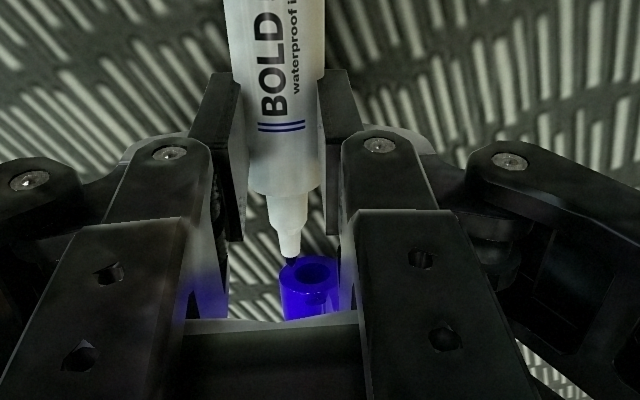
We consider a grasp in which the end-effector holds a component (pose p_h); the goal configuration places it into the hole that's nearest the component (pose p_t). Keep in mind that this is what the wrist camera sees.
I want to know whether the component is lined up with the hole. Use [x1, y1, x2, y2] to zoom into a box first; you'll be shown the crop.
[200, 180, 330, 310]
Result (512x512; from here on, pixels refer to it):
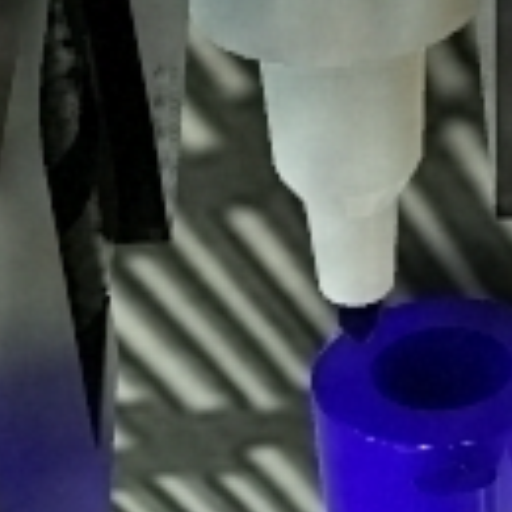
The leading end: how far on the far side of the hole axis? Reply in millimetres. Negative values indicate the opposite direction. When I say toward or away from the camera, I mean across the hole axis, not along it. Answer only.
-0.7
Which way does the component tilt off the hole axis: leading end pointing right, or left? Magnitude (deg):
0 degrees
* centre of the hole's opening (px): [441, 369]
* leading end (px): [360, 343]
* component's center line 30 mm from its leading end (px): [342, 83]
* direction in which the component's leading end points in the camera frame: [0.00, 0.73, 0.68]
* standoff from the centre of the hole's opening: 5.0 mm
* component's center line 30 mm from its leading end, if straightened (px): [345, 82]
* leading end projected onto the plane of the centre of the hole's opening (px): [362, 379]
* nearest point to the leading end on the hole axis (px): [441, 333]
